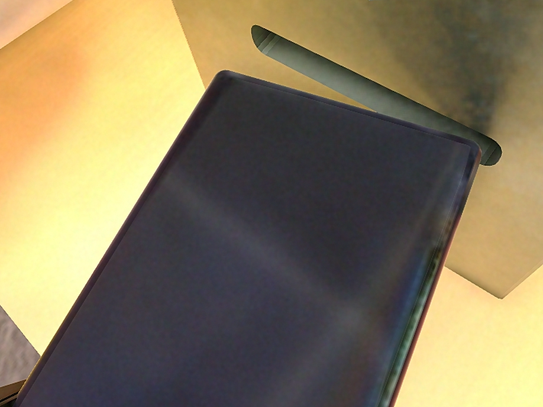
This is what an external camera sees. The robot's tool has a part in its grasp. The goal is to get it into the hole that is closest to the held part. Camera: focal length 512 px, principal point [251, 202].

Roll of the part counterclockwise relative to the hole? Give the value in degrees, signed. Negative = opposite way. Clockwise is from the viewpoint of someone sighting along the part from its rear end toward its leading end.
1.1

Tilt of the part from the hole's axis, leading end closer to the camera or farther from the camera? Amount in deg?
Farther, 5.8 degrees
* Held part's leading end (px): [341, 107]
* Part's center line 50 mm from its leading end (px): [262, 267]
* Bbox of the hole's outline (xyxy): [252, 25, 501, 165]
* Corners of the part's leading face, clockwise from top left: [220, 64], [484, 137], [476, 155], [226, 82]
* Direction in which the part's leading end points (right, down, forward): [0.44, -0.83, 0.34]
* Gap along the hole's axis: 7.2 mm
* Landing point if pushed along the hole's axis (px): [355, 88]
